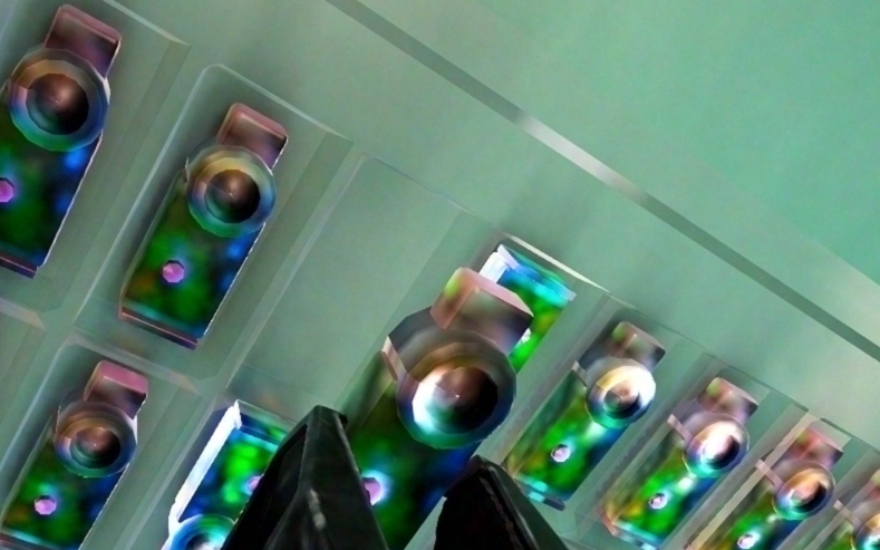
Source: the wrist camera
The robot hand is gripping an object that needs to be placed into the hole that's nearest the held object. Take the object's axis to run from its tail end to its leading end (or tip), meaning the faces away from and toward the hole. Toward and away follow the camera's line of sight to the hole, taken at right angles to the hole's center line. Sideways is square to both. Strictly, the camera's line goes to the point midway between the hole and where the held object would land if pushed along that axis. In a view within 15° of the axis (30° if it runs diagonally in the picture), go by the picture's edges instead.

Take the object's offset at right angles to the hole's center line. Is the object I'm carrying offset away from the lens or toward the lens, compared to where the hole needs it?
It's offset toward the lens.
